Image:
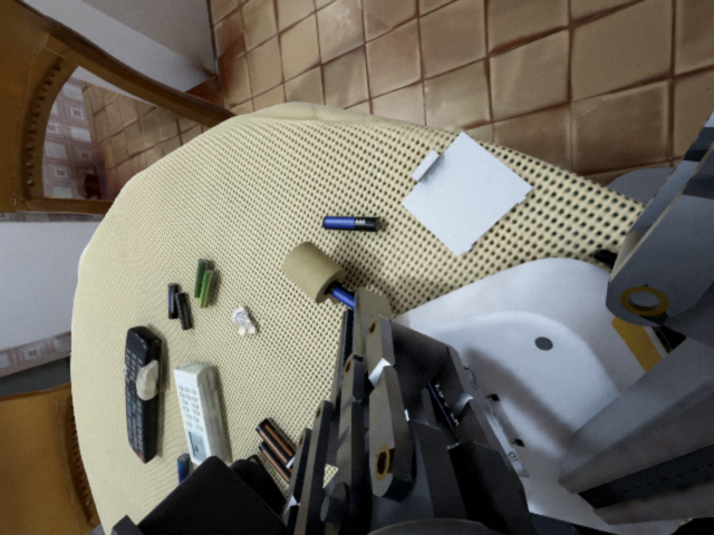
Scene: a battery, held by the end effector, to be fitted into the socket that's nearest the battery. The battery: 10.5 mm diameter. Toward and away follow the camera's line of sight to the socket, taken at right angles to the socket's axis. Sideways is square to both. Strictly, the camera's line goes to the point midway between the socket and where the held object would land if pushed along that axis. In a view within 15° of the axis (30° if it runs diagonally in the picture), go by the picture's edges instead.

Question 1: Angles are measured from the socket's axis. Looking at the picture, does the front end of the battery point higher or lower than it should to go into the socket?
lower
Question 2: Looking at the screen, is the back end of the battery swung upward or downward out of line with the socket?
upward
